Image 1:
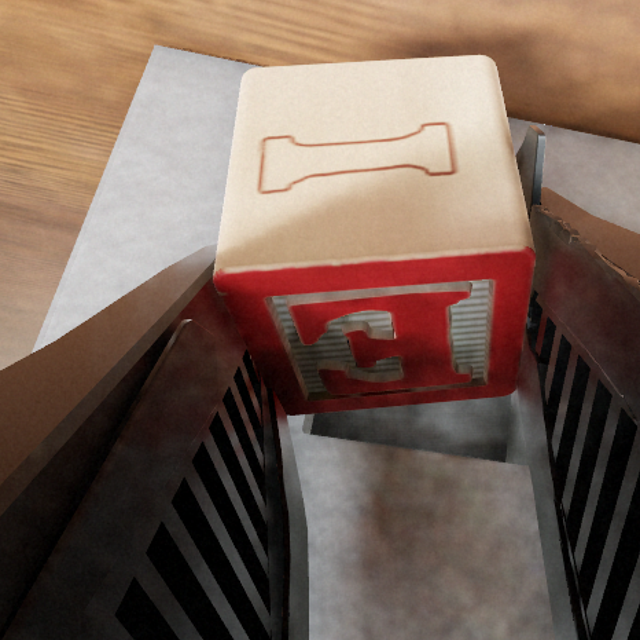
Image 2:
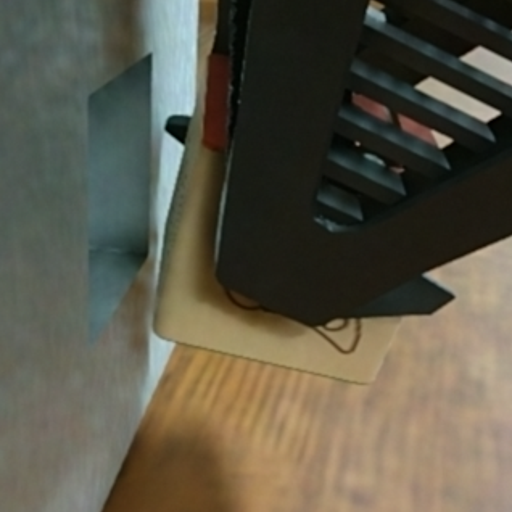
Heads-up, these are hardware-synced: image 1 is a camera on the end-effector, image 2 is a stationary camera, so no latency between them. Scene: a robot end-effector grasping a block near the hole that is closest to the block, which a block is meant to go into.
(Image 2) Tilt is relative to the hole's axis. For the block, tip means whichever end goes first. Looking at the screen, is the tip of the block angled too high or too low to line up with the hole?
Too high

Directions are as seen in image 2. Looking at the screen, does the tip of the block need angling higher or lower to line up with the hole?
Lower

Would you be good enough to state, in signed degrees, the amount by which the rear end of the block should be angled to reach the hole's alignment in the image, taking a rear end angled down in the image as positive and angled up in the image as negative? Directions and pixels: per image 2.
-7°

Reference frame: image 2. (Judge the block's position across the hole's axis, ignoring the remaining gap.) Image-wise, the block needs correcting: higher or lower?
Lower

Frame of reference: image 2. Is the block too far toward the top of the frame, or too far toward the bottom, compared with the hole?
Too far toward the top

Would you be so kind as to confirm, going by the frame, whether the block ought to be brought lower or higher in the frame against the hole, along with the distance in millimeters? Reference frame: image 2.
Lower, 0.8 mm

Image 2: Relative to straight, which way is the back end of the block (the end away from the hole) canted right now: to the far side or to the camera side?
Far side

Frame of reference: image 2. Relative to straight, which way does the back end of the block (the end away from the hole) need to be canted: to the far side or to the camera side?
Camera side

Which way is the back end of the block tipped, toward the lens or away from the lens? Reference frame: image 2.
Away from the lens

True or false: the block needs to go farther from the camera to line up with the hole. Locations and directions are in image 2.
False

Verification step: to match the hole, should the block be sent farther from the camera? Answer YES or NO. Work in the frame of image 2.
NO
